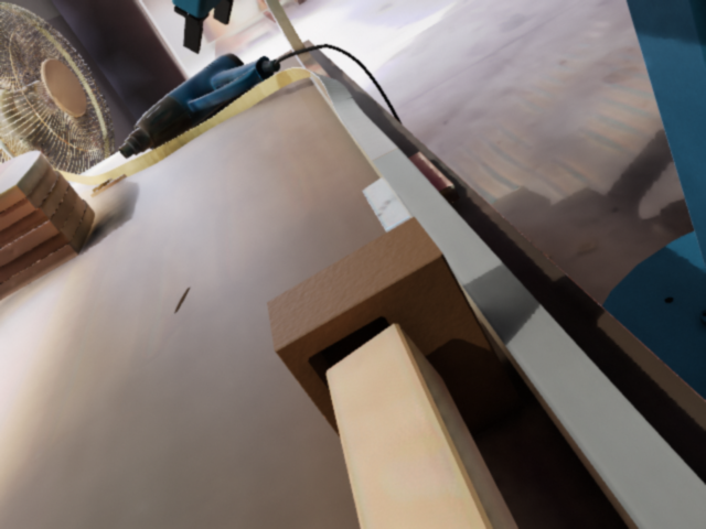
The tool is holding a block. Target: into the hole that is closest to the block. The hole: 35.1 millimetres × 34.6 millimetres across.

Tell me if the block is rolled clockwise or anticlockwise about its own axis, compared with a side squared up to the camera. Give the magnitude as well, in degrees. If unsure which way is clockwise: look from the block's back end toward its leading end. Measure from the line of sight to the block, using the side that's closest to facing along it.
17.1° anticlockwise

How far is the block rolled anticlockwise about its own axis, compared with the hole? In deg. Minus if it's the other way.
6.6

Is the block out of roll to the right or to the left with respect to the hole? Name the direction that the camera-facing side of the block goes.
left

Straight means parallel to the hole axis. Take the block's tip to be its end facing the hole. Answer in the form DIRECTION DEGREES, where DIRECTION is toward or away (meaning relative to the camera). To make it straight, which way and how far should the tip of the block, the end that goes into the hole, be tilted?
toward 1.7

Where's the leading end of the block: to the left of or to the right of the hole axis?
right

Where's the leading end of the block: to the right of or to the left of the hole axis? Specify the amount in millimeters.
6.0 mm right

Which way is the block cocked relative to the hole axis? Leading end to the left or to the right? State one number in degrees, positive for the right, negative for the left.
1.2

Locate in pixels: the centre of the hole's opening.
[365, 368]

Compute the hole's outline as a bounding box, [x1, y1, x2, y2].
[306, 314, 421, 418]

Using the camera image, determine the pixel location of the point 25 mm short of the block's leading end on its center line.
[399, 414]

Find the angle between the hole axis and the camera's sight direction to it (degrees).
35.7

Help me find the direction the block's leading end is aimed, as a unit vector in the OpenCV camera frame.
[-0.16, -0.40, 0.90]

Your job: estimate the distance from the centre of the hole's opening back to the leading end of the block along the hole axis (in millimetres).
9.5

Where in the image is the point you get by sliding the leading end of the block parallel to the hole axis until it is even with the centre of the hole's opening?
[379, 361]

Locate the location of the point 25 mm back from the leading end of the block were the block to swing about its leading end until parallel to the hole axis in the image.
[400, 415]
